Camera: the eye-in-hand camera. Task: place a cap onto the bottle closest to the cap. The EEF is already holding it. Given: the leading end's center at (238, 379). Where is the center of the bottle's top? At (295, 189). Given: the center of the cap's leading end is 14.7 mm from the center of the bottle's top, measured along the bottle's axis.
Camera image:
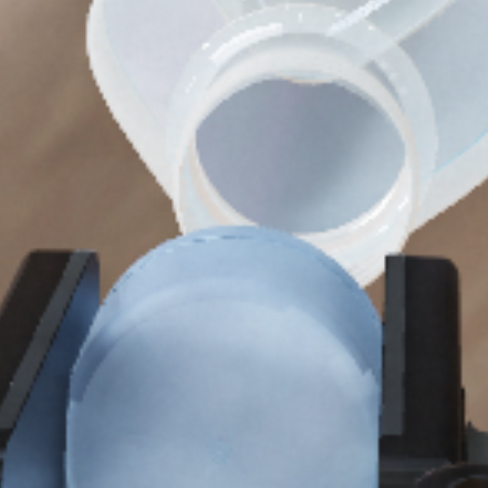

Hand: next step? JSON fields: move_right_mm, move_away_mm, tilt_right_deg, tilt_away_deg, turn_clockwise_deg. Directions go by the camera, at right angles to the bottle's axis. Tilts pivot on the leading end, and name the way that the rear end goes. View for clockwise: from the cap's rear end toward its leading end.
{"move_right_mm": 3.2, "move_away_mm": -14.4, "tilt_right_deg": 2, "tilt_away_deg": 4, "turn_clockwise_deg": 0}
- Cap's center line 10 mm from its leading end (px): (228, 422)
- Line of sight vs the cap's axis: 23°
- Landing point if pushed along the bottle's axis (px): (248, 314)
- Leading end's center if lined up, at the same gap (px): (289, 242)
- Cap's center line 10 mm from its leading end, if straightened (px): (230, 430)
